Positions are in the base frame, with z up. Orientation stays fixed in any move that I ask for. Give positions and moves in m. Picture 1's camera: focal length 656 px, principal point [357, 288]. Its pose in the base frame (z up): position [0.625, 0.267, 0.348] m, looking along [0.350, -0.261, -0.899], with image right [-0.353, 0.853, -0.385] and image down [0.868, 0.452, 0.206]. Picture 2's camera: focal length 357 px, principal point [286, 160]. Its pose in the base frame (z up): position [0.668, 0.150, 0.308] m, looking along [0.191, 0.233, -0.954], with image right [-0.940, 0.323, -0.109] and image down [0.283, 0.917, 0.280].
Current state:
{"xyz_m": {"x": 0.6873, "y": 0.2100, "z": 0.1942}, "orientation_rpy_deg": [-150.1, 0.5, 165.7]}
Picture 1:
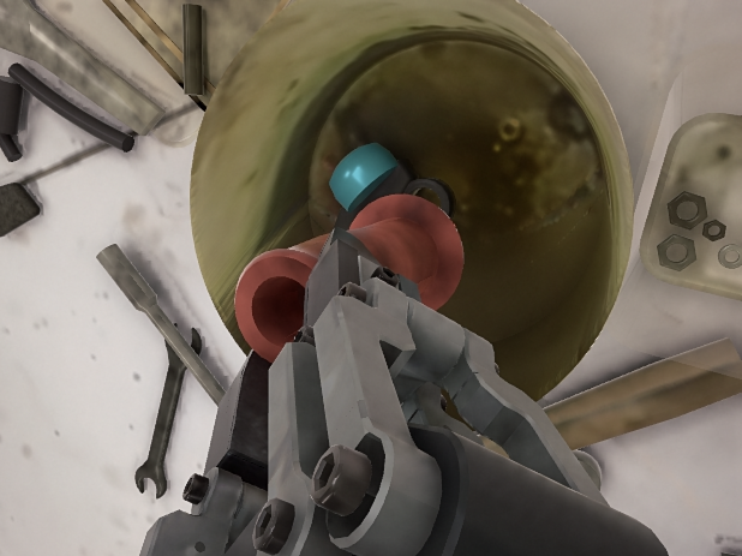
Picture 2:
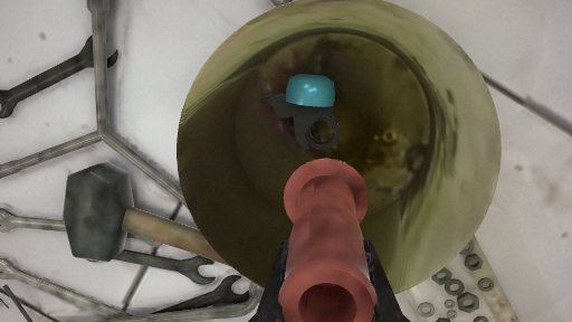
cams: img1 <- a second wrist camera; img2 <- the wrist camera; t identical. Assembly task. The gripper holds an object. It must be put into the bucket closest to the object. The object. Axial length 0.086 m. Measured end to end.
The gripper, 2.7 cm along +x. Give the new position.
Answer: {"x": 0.7143, "y": 0.2100, "z": 0.1942}

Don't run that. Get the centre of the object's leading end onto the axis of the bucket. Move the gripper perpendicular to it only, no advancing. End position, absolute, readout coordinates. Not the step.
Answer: {"x": 0.6807, "y": 0.1968, "z": 0.1942}
